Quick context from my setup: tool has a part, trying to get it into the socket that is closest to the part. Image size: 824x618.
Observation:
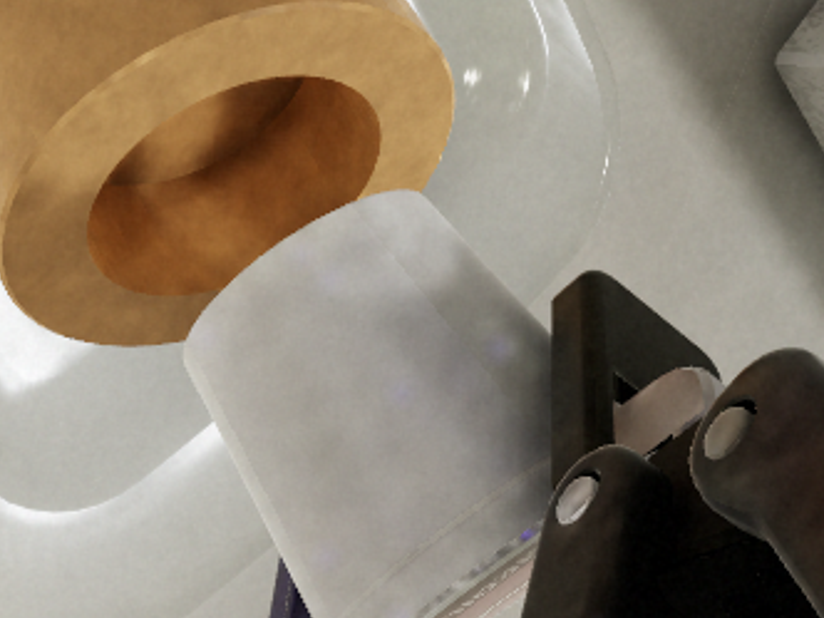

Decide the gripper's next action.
Tilt the part's rear end 6° left and 12° towards the camera, pivoting on its leading end. Move the part 2.1 mm left. Then guide it straight in.
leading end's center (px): (307, 282)
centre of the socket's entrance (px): (238, 191)
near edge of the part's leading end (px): (286, 235)
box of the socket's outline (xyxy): [87, 75, 379, 295]
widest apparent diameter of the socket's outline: 319 px
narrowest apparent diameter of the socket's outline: 181 px
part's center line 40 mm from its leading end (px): (495, 554)
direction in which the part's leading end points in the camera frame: [-0.55, -0.76, 0.35]
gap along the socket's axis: 17.1 mm
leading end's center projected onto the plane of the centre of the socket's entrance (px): (252, 183)
